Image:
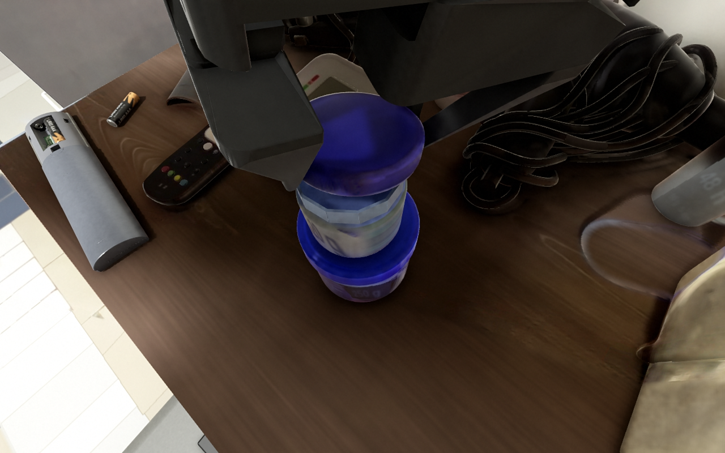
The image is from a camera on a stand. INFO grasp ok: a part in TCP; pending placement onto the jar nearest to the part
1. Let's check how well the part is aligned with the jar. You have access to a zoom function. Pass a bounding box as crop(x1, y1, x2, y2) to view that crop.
crop(210, 0, 450, 240)
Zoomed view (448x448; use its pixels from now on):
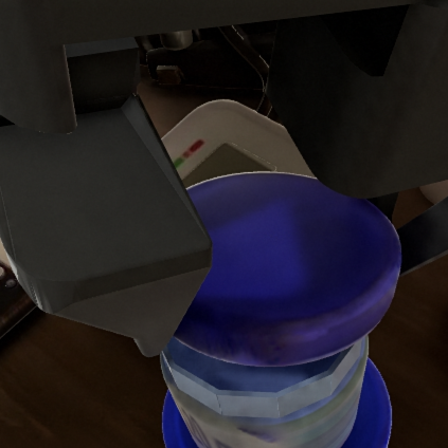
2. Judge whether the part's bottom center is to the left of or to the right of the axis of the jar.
right
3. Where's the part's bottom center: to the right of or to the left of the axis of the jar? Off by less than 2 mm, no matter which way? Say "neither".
right
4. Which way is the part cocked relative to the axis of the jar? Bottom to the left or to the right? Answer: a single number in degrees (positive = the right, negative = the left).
-6
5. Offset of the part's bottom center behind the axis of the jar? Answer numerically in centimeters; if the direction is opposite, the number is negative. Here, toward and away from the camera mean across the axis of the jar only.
0.12
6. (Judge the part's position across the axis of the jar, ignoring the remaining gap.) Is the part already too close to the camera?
No
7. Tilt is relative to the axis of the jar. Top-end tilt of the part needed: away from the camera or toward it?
The top end needs tilting 10° toward the camera.
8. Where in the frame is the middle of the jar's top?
x=258, y=305
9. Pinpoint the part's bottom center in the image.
x=267, y=283
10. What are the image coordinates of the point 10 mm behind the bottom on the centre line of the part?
x=269, y=248
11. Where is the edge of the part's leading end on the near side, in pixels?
x=281, y=372
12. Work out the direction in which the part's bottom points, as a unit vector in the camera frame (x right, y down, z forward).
[-0.05, 0.61, 0.79]
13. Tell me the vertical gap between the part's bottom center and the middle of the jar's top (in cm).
0.64
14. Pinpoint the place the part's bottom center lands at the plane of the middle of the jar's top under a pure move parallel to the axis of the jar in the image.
x=269, y=300
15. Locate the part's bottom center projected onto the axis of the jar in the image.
x=256, y=289
